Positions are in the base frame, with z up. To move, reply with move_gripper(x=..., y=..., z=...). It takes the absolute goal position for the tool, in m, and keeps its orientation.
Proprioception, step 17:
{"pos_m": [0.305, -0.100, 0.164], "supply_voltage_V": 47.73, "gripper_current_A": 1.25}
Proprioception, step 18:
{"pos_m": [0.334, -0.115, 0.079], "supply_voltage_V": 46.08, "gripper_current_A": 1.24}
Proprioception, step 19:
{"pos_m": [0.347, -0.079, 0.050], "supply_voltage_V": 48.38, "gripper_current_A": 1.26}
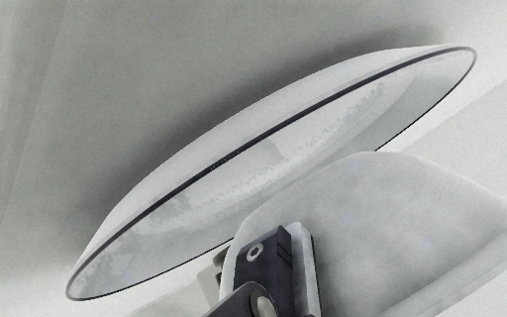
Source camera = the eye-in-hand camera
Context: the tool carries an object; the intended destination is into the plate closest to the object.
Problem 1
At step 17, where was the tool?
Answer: [0.305, -0.100, 0.164]
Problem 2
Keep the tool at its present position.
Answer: move_gripper(x=0.347, y=-0.079, z=0.050)
